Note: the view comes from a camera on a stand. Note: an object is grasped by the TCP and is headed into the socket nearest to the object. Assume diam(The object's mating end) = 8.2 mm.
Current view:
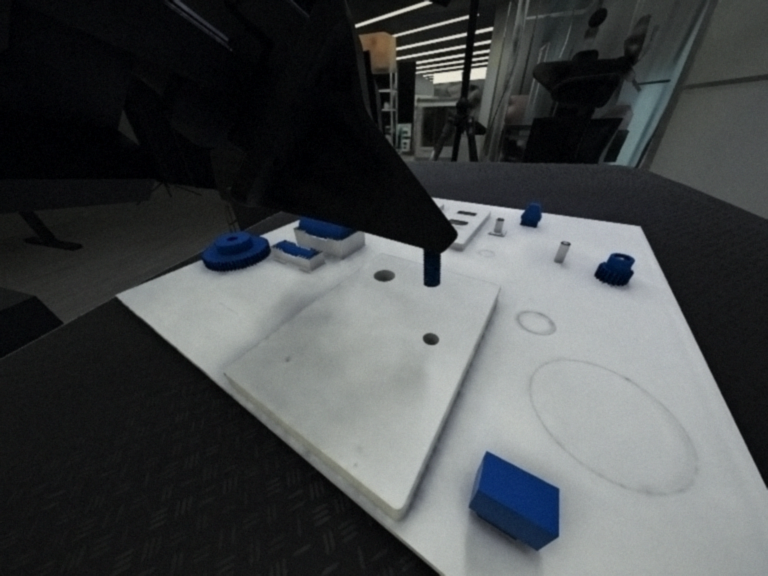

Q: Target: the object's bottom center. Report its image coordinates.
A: [431, 283]
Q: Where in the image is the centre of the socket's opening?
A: [431, 338]
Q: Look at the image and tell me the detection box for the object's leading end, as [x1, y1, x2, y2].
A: [423, 280, 440, 287]
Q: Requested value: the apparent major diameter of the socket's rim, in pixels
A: 16
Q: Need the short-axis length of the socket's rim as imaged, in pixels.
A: 12
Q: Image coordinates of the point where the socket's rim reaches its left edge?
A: [422, 337]
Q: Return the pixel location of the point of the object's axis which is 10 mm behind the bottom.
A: [432, 264]
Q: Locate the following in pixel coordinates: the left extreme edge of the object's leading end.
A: [423, 283]
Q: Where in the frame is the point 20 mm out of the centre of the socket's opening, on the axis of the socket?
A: [434, 311]
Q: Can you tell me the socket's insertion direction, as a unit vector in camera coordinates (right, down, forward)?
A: [0.03, 0.82, 0.58]
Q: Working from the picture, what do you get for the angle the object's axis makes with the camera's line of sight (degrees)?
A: 65
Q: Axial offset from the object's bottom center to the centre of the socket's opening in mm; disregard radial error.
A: 35.3 mm
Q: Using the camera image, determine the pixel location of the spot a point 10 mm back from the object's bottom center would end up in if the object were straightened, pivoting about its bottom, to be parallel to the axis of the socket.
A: [433, 266]
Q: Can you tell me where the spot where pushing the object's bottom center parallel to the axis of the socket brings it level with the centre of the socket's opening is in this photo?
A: [426, 334]
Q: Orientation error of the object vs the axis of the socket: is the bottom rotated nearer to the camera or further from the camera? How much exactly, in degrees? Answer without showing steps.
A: 9° nearer
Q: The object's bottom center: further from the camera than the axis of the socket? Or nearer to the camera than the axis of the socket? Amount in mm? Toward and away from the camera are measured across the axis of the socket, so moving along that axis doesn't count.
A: 3.1 mm further
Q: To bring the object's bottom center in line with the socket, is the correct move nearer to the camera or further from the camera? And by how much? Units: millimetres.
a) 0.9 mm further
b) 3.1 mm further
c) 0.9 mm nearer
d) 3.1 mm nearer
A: d
